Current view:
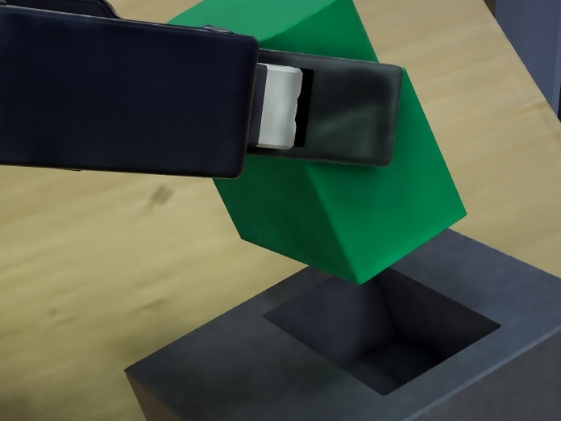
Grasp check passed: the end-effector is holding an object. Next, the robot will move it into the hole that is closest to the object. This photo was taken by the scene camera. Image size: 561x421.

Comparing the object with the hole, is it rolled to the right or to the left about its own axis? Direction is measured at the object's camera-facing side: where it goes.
right

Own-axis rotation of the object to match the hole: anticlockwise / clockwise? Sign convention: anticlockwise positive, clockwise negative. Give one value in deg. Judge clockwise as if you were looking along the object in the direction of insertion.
-2.4

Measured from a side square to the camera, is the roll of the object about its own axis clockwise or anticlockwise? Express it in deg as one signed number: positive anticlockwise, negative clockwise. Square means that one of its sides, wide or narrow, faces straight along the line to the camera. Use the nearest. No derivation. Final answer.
21.6

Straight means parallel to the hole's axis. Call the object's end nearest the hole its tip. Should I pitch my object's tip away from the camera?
Yes.

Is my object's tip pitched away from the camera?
No.

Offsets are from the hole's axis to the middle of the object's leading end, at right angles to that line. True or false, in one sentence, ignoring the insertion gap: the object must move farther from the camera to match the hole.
False, it must not move farther from the camera.

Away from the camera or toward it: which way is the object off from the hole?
away

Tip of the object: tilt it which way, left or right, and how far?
3.9° to the left

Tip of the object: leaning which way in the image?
Right
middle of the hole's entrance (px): (375, 320)
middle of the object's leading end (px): (348, 227)
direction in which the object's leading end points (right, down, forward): [0.40, 0.85, 0.35]

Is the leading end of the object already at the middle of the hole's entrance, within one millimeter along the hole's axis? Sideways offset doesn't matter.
no
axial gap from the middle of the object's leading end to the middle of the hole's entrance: 24.2 mm
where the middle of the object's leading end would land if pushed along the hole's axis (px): (379, 312)
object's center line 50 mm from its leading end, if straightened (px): (278, 38)
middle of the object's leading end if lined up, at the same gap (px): (343, 235)
